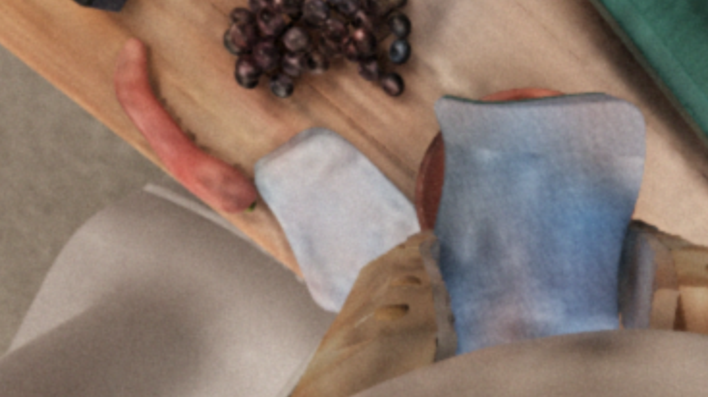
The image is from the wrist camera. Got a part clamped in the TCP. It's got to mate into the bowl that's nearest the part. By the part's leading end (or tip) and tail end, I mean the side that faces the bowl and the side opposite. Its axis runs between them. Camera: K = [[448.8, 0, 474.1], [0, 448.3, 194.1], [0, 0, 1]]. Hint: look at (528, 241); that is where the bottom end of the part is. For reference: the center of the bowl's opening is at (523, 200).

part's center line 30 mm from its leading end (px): (530, 275)
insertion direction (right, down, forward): [0.08, -0.24, 0.97]
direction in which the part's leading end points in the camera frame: [0.09, -0.29, 0.95]
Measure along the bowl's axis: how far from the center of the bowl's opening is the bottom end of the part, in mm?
Unclear from nearly end-on: probably 117 to 149 mm. A side view would help.
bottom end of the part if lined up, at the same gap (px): (530, 275)
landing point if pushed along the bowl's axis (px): (522, 179)
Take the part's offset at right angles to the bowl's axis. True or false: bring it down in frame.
True
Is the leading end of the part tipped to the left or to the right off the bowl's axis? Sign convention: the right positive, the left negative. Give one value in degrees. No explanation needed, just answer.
1
